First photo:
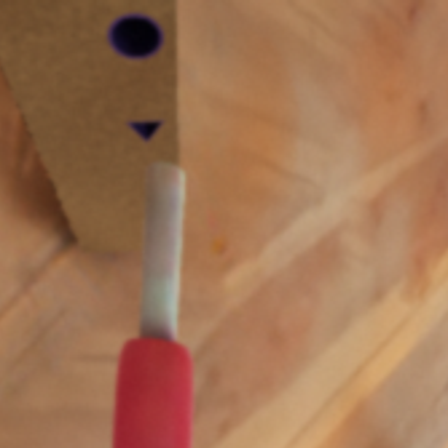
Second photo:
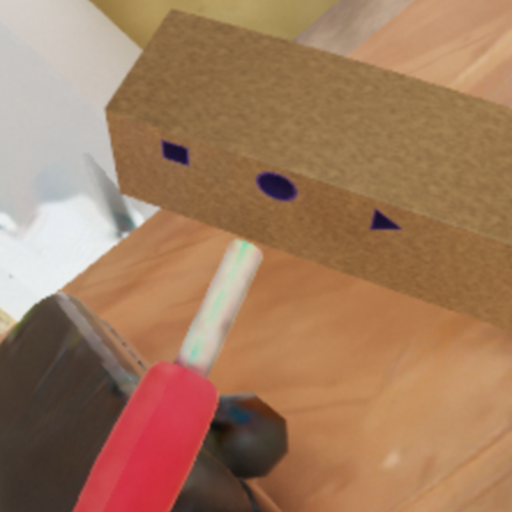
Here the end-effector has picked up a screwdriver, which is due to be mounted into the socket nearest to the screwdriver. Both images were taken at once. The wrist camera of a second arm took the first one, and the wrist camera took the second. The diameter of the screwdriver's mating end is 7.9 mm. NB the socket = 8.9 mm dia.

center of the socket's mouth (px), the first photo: [135, 37]
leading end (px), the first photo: [165, 172]
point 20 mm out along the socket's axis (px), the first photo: [146, 168]
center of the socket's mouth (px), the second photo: [276, 186]
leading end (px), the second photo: [247, 248]
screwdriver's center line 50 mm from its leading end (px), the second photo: [145, 459]
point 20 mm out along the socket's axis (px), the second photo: [243, 254]
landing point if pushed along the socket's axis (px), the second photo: [280, 178]
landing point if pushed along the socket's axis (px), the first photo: [156, 40]
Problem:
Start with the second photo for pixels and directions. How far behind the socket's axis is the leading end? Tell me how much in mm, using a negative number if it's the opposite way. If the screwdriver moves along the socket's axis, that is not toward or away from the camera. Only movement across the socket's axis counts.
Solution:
-3.8
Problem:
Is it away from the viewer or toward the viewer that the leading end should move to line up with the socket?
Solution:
away
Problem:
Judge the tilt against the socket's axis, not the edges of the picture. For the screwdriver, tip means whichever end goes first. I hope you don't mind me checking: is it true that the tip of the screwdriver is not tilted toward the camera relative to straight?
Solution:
No
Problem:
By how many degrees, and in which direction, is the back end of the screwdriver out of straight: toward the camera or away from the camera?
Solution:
8°, away from the camera
